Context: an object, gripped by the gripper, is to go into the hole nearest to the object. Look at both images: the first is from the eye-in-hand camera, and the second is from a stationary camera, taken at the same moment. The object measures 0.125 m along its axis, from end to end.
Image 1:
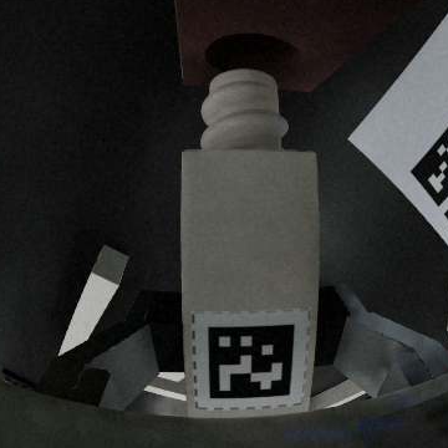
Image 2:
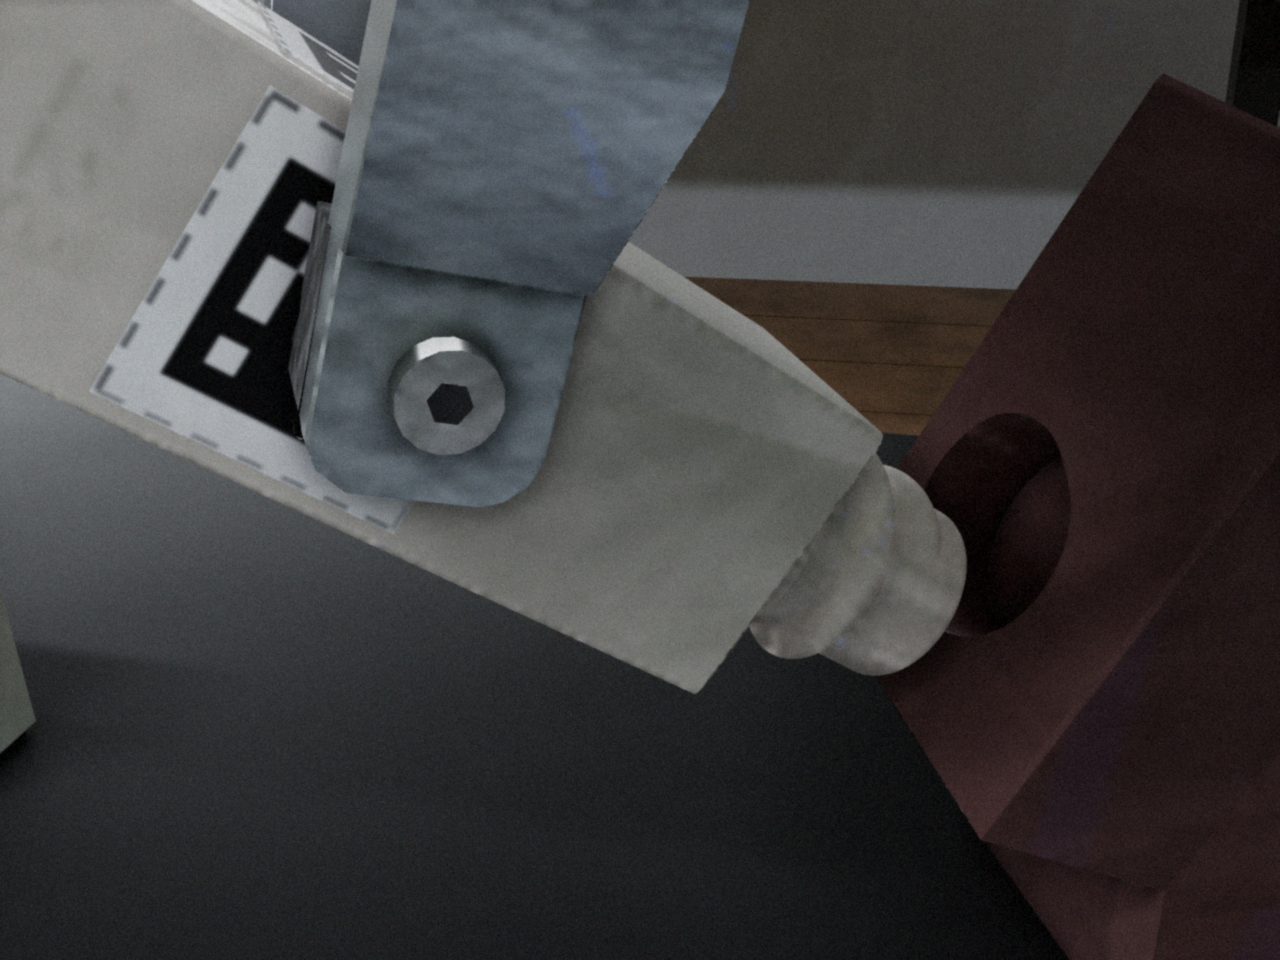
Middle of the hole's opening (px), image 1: (253, 56)
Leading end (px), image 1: (243, 85)
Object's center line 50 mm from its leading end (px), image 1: (246, 254)
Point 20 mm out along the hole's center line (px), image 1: (255, 126)
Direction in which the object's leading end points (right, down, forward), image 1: [-0.01, -1.00, 0.07]
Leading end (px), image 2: (899, 592)
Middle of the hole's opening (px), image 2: (988, 521)
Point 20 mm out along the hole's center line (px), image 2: (849, 464)
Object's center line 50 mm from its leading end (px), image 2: (542, 394)
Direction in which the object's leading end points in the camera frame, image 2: [0.77, 0.42, 0.48]
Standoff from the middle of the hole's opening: 4 mm
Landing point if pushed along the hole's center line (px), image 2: (925, 602)
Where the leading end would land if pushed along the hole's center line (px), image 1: (243, 74)
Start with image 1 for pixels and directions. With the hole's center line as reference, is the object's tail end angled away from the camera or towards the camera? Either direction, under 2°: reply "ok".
Towards
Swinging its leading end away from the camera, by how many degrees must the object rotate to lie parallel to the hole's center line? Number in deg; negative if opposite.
-7
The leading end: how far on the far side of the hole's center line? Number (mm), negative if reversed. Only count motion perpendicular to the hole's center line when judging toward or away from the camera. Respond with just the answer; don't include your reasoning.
+12
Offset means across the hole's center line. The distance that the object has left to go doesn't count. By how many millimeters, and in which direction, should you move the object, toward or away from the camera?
12 mm toward the camera
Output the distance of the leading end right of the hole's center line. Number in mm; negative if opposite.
-3
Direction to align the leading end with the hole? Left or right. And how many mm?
Right, 3 mm
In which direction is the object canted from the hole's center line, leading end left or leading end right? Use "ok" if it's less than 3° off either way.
ok
